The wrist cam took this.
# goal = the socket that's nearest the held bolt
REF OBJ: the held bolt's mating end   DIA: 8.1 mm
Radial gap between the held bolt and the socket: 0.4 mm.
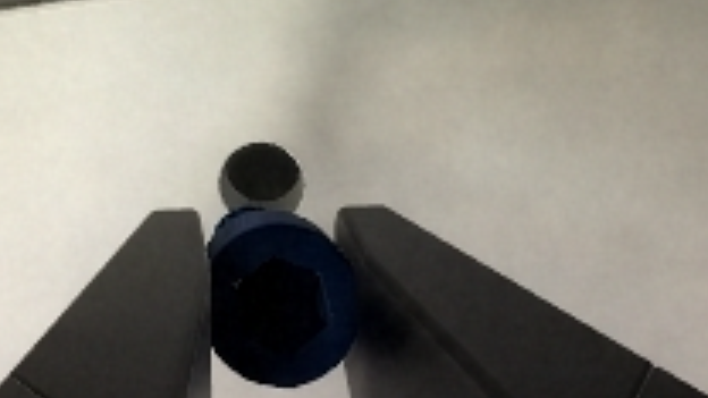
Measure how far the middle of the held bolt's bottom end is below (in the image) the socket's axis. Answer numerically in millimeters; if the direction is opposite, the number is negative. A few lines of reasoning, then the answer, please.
Leading end at [250, 246], socket at [261, 184]
Gap along the axis ≈ 11.3 mm
Pushed straight in, it lands at [252, 223]
Its miss has a component of 39.0 px toward the bottom of the picture
Scale that way ≈ 9.25 px/mm
Offset = 39.0 / 9.25 = 4.2 mm
Final answer: +4.2

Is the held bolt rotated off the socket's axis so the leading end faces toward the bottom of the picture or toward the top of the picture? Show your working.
Leading end at [250, 246]
20 mm back along its center line: [270, 284]
If it were straight, that would be at [246, 299]
The difference has a component of 15.3 px toward the top of the picture
At about 11.98 px/mm, that's 15.3 / 11.98 = 1.3 mm
Its back end leans asin(1.3 / 20) = 4° that way, so its leading end points toward the bottom of the picture
Final answer: down

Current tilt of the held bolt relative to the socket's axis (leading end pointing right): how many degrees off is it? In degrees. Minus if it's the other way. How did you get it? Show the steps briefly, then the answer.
Leading end at [250, 246]
20 mm back along its center line: [270, 284]
If it were straight, that would be at [246, 299]
The difference has a component of 23.4 px right
At about 11.99 px/mm, that's 23.4 / 11.99 = 2.0 mm
Its back end leans asin(2.0 / 20) = 6° that way, so its leading end points left
Final answer: -6
